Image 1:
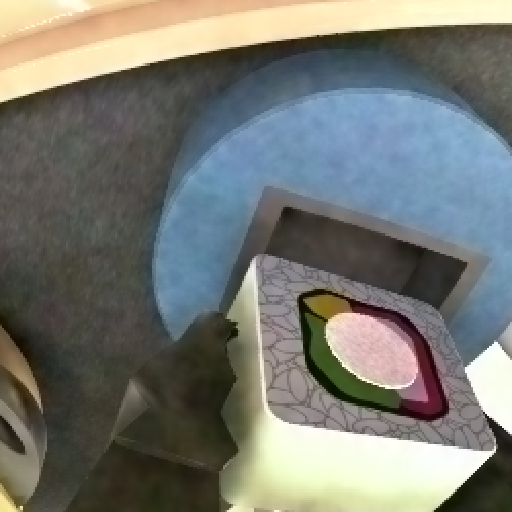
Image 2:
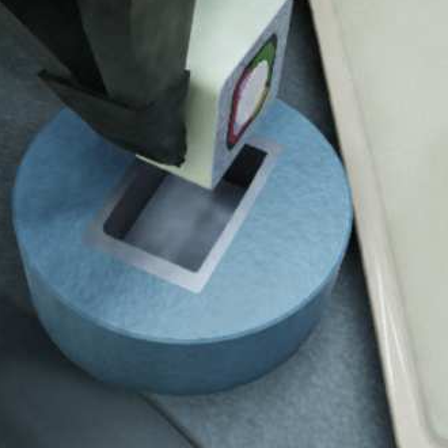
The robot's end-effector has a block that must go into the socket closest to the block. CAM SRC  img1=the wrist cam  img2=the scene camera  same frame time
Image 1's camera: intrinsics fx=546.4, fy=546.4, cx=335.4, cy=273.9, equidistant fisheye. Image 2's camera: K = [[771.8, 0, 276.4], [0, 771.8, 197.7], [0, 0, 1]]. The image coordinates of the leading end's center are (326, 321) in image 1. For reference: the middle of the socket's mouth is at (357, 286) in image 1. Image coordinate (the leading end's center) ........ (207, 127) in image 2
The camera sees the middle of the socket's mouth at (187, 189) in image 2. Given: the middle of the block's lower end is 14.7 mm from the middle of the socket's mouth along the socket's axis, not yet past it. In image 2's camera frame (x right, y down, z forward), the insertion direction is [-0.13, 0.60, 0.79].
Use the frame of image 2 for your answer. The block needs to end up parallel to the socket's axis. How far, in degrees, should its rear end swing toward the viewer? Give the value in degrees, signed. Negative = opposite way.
0

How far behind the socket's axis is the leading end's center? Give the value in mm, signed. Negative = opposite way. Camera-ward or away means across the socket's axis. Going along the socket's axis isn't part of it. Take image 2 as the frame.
8.5

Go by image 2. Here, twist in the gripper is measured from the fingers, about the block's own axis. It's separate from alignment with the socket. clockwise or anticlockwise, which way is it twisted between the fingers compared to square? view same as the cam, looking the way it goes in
anticlockwise

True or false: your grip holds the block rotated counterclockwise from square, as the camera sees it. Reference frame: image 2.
True

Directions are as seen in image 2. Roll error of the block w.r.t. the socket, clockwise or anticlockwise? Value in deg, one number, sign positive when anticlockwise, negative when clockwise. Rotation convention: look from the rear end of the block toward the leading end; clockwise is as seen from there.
-2

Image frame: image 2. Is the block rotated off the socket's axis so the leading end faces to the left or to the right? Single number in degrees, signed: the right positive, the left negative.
0

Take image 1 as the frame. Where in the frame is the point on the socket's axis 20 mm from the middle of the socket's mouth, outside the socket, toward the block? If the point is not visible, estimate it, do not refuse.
(376, 351)

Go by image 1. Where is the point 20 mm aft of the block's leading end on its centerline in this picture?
(344, 403)

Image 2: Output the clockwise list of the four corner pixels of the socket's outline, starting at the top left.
(178, 116), (268, 152), (198, 274), (96, 230)

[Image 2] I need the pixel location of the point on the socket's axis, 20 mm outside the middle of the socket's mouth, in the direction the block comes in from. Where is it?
(190, 137)

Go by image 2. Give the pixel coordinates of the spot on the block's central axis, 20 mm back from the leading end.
(212, 68)

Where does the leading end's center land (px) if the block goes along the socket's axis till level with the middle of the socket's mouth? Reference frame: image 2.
(204, 165)

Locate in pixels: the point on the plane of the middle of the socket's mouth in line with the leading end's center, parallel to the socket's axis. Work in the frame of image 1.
(317, 274)
